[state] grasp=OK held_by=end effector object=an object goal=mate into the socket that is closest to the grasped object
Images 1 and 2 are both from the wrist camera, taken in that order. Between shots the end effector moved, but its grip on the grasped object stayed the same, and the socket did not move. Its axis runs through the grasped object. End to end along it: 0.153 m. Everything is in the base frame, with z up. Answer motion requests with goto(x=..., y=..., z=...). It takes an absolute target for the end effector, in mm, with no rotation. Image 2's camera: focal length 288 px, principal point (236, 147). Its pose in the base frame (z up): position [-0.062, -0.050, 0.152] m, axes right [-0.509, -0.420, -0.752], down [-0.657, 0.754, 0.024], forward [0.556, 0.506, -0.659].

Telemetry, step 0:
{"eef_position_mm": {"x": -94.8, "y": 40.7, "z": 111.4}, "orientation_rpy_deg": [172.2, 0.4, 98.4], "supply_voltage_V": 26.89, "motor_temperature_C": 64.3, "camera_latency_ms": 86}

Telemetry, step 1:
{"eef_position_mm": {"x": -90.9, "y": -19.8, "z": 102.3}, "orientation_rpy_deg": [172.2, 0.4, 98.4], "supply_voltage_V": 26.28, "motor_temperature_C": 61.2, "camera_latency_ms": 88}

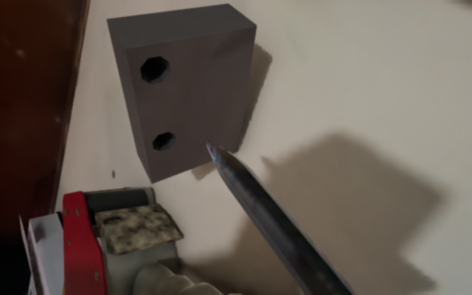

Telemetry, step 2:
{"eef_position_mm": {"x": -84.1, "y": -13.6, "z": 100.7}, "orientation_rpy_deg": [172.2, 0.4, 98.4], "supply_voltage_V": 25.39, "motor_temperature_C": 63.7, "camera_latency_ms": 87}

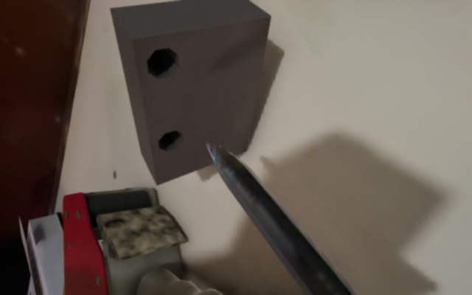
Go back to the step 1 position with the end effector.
goto(x=-90.9, y=-19.8, z=102.3)

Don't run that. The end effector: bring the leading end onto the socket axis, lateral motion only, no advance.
goto(x=-84.1, y=-21.8, z=105.4)
